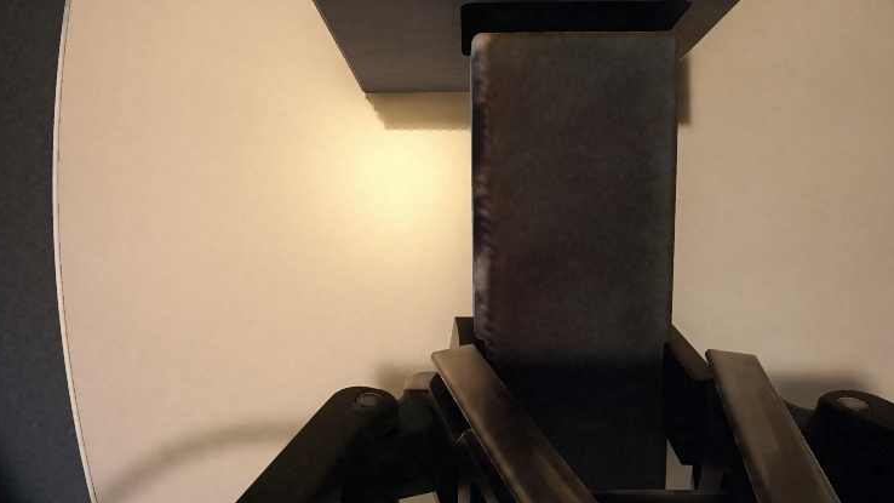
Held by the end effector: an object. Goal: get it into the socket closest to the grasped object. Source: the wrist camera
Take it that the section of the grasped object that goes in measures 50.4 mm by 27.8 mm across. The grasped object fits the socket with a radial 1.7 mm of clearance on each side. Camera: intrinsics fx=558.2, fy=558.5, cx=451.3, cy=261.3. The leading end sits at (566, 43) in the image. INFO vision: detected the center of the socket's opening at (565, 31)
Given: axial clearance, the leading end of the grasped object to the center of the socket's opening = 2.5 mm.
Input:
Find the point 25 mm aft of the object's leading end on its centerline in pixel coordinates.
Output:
(565, 141)

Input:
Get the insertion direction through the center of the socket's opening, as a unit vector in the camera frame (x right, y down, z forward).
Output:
[0.00, -1.00, 0.03]

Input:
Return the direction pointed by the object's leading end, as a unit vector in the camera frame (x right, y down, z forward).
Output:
[-0.01, -0.99, -0.12]

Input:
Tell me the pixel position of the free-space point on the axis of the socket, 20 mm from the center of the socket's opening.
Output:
(566, 108)

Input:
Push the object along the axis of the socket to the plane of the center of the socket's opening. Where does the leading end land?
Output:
(566, 34)

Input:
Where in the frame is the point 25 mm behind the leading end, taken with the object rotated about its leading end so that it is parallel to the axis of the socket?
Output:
(567, 139)

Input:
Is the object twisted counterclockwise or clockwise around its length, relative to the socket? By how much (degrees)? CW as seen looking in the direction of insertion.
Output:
0°

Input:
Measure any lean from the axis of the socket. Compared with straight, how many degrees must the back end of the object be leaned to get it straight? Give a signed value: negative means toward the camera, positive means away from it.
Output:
-8°

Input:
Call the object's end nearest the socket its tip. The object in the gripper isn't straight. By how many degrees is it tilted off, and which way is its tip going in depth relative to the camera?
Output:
8°, tip toward the camera

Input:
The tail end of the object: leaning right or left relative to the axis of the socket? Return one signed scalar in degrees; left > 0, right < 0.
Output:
+1

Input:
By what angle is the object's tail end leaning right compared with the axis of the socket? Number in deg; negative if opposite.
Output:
-1

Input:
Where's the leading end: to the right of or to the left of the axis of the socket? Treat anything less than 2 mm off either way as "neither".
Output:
neither
